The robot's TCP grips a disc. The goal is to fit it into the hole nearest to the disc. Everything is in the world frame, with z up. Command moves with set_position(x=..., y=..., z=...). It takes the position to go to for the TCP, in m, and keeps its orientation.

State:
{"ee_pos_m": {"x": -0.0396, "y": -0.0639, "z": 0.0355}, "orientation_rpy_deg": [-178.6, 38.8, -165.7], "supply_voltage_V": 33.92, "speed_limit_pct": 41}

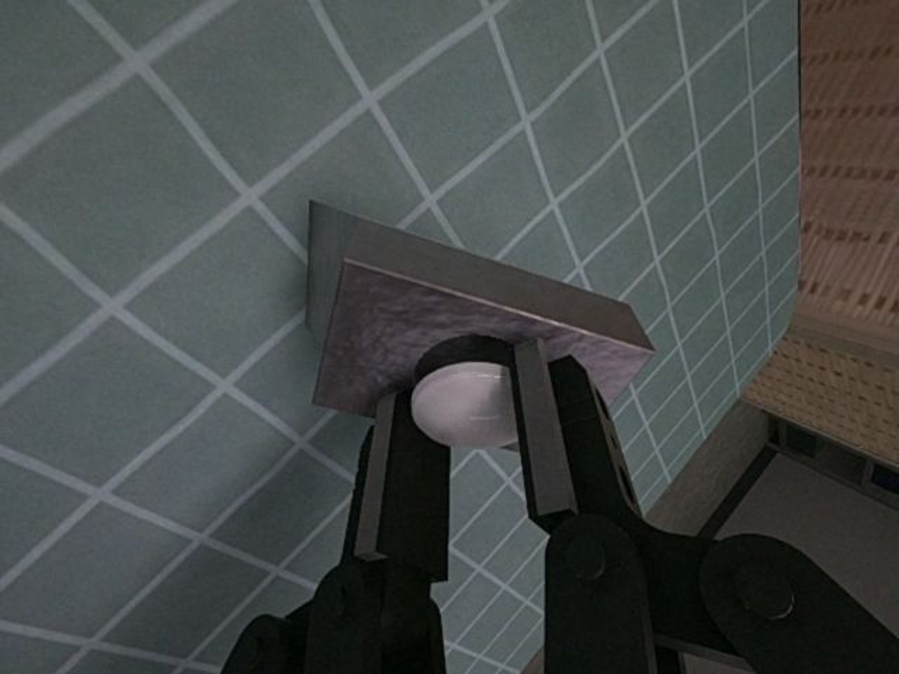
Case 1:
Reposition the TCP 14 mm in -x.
set_position(x=-0.0536, y=-0.0639, z=0.0355)
